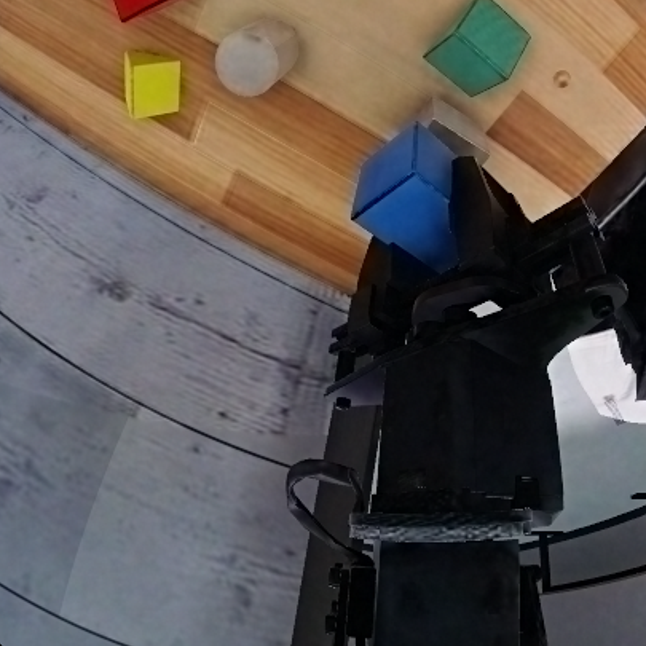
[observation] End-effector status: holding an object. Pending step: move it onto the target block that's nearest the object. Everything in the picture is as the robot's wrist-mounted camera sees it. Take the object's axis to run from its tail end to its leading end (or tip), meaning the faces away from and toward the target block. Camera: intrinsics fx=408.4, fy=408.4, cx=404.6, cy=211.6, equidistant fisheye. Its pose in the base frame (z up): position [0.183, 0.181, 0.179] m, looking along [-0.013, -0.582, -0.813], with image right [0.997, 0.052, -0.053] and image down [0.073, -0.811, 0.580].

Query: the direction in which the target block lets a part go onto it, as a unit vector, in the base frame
[0.00, 0.00, -1.00]
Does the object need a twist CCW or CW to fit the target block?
It needs a 13° twist CCW.
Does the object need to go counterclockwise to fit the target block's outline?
Yes
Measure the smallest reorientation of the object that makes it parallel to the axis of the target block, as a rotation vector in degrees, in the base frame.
[-9, -1, 0]
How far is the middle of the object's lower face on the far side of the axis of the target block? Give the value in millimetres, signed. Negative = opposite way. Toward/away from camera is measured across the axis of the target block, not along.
+1.6
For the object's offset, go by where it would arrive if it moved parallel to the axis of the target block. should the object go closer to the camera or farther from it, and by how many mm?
closer to the camera, 1.6 mm
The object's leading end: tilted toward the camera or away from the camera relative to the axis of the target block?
Toward
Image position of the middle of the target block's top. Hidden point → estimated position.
(442, 163)
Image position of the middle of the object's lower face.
(444, 189)
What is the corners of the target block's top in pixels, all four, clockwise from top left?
(432, 117), (492, 155), (450, 204), (393, 171)
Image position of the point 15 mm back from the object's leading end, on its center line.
(445, 217)
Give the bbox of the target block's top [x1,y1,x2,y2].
[393, 117, 492, 204]
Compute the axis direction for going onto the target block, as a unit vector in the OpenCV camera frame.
[0.05, -0.58, 0.81]
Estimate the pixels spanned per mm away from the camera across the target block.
2.1
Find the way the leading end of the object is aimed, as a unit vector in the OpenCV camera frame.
[0.04, -0.70, 0.71]
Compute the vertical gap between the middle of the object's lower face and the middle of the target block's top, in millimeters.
18.0 mm
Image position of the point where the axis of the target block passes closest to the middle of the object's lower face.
(443, 186)
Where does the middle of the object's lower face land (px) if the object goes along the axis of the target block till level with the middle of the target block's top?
(442, 166)
